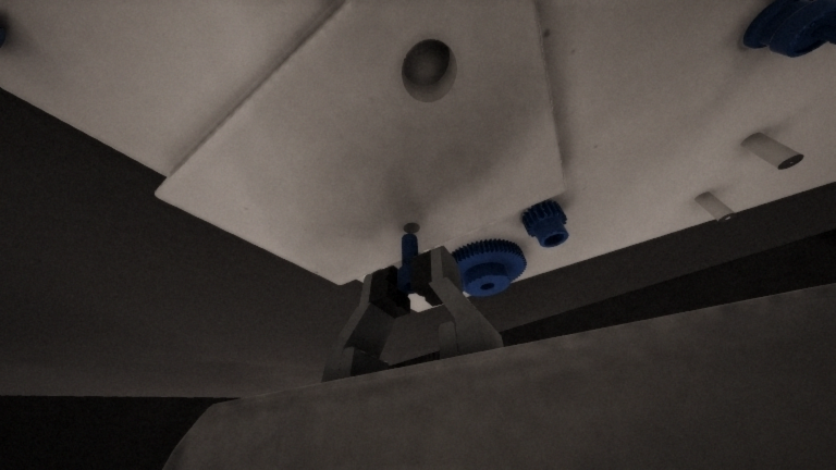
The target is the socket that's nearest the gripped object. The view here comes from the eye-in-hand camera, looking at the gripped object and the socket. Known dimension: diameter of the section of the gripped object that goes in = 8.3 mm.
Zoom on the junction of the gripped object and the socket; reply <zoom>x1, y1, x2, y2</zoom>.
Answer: <zoom>340, 210, 450, 320</zoom>
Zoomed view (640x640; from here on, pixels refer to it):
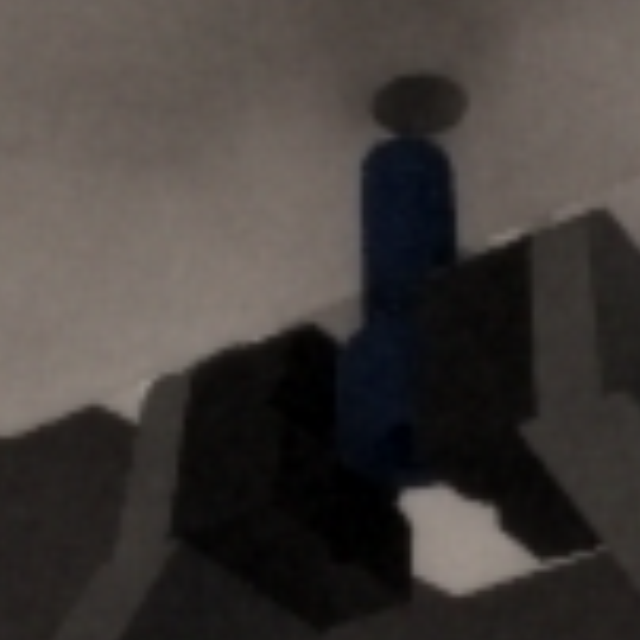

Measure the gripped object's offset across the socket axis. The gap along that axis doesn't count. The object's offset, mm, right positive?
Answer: -1.6 mm

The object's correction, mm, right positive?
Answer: 1.6 mm

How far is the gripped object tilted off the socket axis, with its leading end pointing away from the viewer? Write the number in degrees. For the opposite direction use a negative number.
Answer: 4

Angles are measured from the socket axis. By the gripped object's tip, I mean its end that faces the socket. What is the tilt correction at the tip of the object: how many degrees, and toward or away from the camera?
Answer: 4° toward the camera

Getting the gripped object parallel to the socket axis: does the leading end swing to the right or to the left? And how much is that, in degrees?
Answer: 1 degree left

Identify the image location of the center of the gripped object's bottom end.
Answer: (407, 166)

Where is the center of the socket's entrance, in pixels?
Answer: (420, 107)

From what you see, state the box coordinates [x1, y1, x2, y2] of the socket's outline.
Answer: [371, 75, 467, 137]

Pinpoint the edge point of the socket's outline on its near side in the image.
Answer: (417, 75)

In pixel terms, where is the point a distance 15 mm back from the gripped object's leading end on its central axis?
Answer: (415, 301)

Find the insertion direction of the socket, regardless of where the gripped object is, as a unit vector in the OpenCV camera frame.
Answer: [-0.08, -0.78, 0.62]

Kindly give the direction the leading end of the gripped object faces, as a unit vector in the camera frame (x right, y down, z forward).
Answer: [-0.07, -0.73, 0.68]

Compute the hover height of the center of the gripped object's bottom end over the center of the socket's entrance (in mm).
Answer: 6.8

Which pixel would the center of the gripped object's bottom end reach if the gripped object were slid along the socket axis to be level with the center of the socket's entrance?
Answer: (402, 108)

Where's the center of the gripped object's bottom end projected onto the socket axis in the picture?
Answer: (425, 165)
